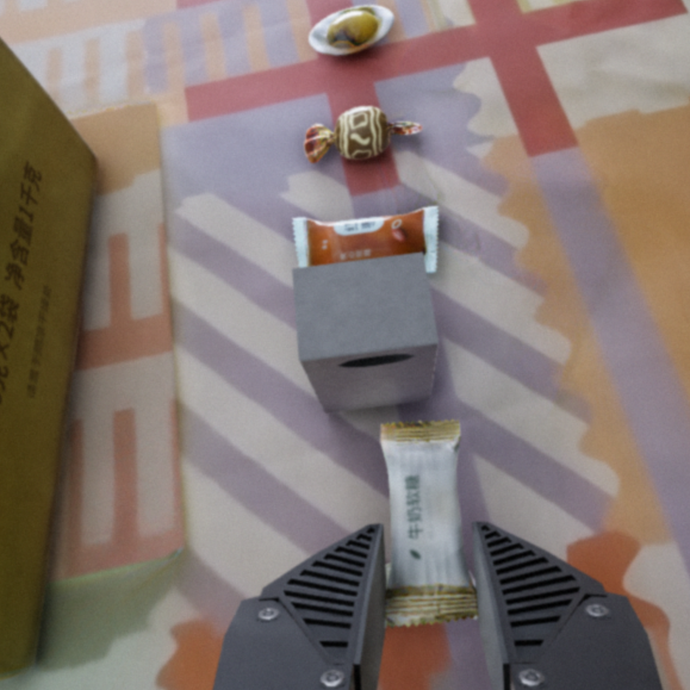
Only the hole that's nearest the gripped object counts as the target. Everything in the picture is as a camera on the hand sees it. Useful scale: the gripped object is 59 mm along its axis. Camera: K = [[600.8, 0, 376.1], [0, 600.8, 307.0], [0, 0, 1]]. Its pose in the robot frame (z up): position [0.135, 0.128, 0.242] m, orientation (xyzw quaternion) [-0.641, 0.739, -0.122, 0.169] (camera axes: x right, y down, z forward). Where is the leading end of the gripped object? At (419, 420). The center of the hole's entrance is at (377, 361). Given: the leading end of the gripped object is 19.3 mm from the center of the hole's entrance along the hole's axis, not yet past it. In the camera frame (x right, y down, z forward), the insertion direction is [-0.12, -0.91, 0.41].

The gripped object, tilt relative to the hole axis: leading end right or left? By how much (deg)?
right, 4.8°
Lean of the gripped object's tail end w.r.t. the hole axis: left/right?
left
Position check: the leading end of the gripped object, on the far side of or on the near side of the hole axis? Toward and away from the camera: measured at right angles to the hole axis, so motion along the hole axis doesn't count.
far side
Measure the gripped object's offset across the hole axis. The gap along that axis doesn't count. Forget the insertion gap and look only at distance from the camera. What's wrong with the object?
Too far from the camera.
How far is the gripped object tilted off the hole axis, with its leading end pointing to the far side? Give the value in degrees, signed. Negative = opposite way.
4.0
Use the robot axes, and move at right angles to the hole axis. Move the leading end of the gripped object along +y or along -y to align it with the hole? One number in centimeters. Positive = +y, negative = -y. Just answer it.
1.1
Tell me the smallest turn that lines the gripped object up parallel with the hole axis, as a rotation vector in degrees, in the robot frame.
[0, -4, 5]
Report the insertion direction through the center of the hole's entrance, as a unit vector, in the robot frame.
[1.00, 0.00, 0.00]
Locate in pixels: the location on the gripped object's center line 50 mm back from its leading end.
(431, 592)
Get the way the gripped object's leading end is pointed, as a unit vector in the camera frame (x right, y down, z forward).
[-0.03, -0.88, 0.47]
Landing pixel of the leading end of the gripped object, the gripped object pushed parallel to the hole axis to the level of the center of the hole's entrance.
(411, 364)
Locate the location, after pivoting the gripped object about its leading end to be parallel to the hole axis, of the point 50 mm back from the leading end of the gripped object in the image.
(445, 591)
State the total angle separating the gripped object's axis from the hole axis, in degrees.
6.3°
